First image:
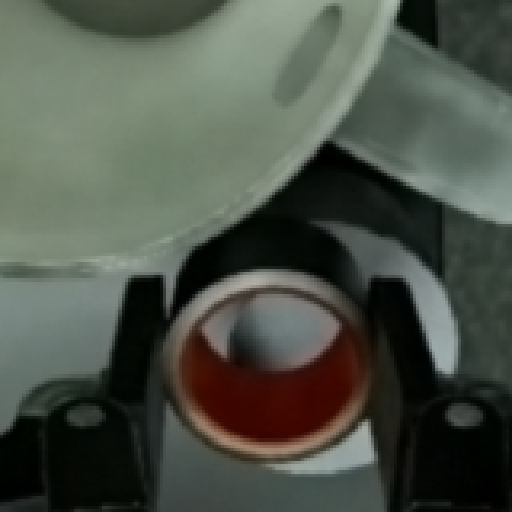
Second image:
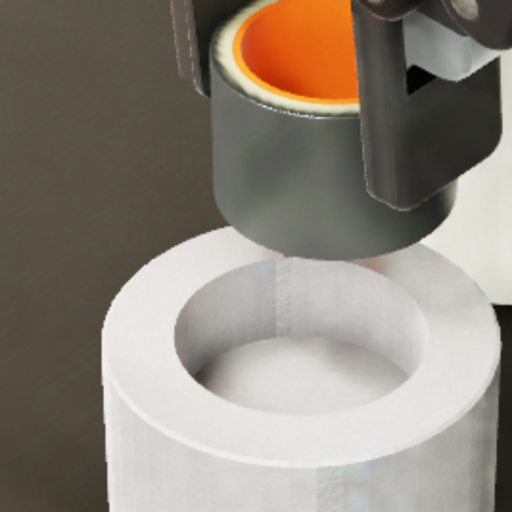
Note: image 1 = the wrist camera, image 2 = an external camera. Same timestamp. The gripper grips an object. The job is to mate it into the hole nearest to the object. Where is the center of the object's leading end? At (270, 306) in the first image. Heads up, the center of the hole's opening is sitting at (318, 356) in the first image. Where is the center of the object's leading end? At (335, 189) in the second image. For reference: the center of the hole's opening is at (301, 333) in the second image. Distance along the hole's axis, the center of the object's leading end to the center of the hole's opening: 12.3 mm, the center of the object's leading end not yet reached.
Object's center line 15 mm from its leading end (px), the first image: (271, 342)
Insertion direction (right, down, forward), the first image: [-0.08, -0.31, 0.95]
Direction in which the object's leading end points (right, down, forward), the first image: [-0.07, -0.31, 0.95]
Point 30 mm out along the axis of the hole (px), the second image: (300, 165)
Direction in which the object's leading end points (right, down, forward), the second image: [0.02, 0.80, 0.60]
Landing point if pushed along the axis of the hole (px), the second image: (335, 255)
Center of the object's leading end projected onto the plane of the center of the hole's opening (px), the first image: (269, 280)
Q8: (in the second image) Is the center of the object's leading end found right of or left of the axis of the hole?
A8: Right
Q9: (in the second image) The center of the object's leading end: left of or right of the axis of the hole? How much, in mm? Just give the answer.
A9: Right, 5 mm
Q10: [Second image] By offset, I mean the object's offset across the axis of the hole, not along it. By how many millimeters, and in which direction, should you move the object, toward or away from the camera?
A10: 19 mm toward the camera
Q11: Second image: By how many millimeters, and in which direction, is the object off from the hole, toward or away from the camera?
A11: 19 mm away from the camera
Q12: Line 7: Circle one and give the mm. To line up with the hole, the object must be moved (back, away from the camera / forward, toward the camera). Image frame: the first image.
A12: Back, away from the camera, 18 mm
